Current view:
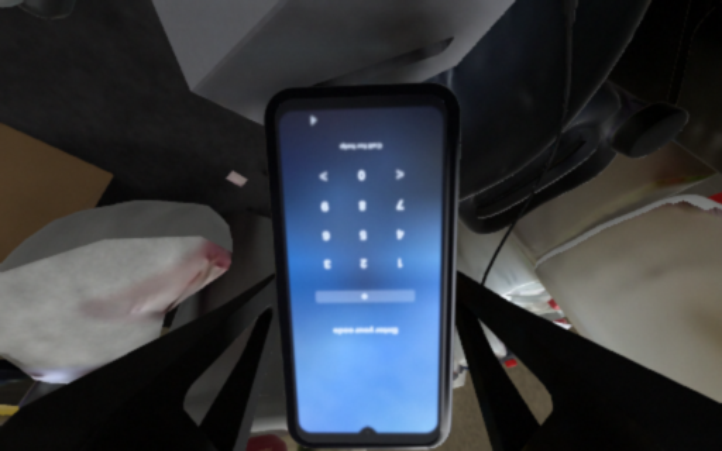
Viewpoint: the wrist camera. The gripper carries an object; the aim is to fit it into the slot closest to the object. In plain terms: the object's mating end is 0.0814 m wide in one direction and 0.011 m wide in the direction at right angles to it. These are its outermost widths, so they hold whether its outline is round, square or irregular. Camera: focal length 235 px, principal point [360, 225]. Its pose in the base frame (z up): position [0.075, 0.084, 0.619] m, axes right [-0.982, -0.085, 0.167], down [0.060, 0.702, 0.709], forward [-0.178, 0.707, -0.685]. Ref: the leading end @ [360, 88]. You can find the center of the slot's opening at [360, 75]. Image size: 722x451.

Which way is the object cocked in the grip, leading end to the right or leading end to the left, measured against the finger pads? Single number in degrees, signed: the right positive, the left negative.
0
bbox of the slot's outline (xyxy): [270, 35, 456, 108]
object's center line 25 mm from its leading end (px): [362, 150]
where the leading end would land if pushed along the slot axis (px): [353, 63]
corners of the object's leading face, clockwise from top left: [277, 86], [444, 79], [437, 90], [286, 96]

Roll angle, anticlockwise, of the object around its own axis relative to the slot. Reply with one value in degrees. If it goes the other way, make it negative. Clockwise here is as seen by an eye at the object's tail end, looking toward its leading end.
1

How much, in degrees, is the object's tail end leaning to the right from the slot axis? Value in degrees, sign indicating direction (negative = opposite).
-15

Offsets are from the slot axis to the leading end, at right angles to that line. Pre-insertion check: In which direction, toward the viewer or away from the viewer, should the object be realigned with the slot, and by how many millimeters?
Away from the viewer, 15.3 mm
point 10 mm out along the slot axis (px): [367, 97]

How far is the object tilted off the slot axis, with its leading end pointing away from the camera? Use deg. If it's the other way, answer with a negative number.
7

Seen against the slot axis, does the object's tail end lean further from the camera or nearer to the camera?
nearer
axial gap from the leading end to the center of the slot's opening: 9.8 mm

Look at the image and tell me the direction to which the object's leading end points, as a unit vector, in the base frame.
[-0.01, -0.79, -0.62]
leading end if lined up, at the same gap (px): [366, 97]
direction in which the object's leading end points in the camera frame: [-0.03, -0.99, -0.13]

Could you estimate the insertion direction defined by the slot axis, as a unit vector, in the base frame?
[0.27, -0.78, -0.56]

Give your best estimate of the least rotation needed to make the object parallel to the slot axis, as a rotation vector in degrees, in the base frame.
[-2, -10, 13]
